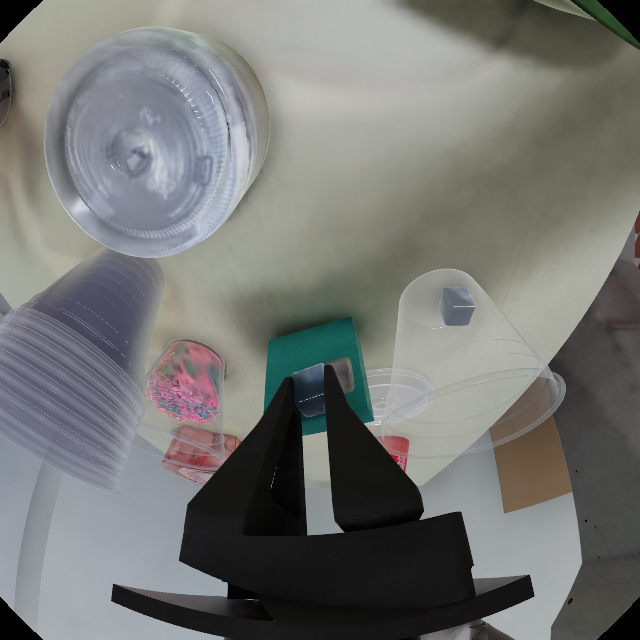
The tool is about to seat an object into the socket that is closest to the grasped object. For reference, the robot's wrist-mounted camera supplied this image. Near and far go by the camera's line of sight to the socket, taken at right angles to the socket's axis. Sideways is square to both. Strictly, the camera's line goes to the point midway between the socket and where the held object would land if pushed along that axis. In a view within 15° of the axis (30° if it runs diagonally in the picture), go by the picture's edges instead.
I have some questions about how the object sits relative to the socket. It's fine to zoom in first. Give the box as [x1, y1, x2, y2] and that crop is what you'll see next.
[260, 330, 430, 500]
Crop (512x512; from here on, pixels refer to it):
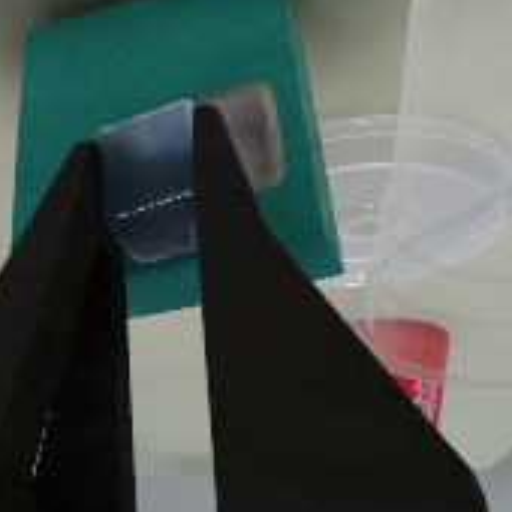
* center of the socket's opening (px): (216, 143)
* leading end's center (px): (183, 205)
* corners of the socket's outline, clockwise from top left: (162, 113), (263, 87), (276, 176), (167, 202)
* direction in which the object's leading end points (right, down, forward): [0.31, 0.62, 0.72]
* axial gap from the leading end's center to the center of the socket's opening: 1.35 cm
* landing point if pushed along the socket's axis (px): (209, 239)
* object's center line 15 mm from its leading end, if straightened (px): (150, 162)

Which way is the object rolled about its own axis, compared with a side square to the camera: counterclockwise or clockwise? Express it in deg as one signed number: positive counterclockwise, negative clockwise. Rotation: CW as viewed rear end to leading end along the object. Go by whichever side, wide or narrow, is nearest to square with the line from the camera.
-22

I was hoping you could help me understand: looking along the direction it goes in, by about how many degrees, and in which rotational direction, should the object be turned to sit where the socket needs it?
7° clockwise

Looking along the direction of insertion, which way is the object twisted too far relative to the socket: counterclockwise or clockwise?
counterclockwise

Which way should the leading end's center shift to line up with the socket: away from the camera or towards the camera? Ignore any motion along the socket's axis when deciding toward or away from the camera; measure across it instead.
away

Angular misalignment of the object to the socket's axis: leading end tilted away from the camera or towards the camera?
away

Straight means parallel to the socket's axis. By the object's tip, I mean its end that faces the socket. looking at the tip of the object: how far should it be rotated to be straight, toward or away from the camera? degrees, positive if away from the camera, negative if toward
-4°
